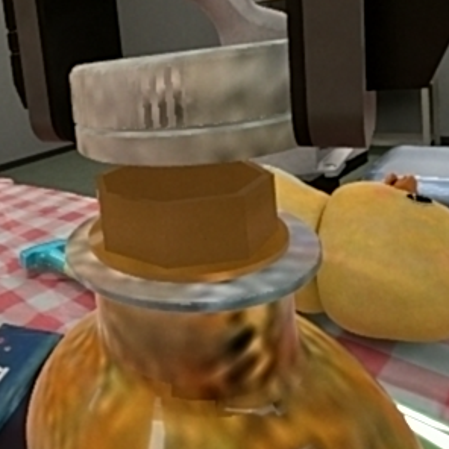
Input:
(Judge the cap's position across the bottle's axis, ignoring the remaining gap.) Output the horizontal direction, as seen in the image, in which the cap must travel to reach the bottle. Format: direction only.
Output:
left
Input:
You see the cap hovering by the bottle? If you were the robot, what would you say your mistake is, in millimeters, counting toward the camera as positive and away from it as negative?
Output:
+4 mm
